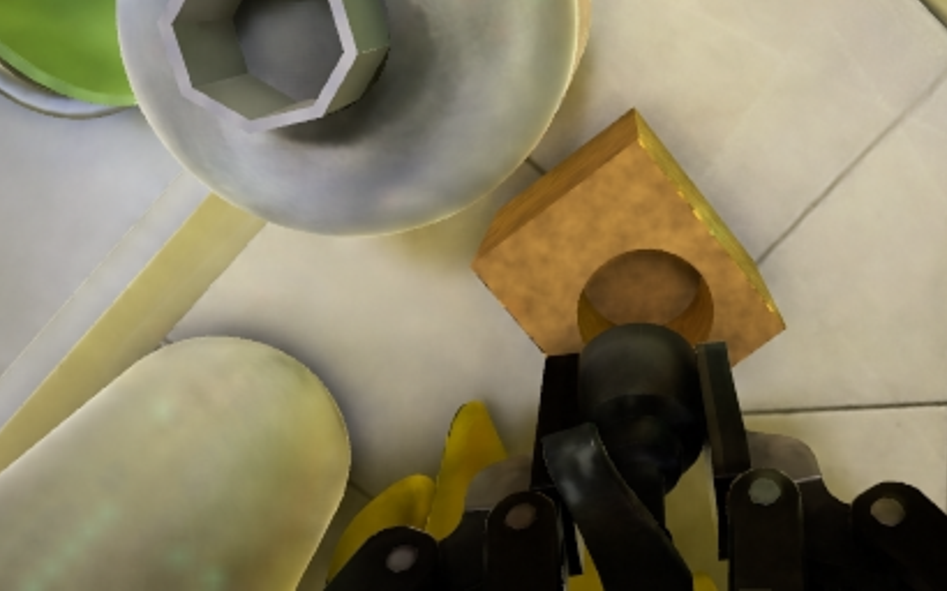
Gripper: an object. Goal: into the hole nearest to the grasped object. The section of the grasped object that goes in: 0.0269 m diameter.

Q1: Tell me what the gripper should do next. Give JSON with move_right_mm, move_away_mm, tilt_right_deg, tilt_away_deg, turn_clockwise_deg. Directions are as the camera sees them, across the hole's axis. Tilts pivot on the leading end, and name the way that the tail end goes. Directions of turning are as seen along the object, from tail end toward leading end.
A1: {"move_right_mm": 3.0, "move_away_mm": -5.7, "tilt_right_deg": 0, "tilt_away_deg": -16, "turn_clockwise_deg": 0}
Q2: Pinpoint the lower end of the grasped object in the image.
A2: (636, 369)
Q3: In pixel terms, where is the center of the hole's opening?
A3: (645, 314)
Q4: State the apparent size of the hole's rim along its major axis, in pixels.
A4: 137 px
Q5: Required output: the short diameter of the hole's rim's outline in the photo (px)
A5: 128 px
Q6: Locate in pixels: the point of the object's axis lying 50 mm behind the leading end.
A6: (649, 577)
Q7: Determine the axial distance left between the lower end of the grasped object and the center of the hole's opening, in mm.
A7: 16.6 mm
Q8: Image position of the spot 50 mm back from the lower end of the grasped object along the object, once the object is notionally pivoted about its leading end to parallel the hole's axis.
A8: (644, 508)
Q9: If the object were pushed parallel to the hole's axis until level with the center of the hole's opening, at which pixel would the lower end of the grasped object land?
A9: (634, 338)
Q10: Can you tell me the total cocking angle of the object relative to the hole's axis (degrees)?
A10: 16°
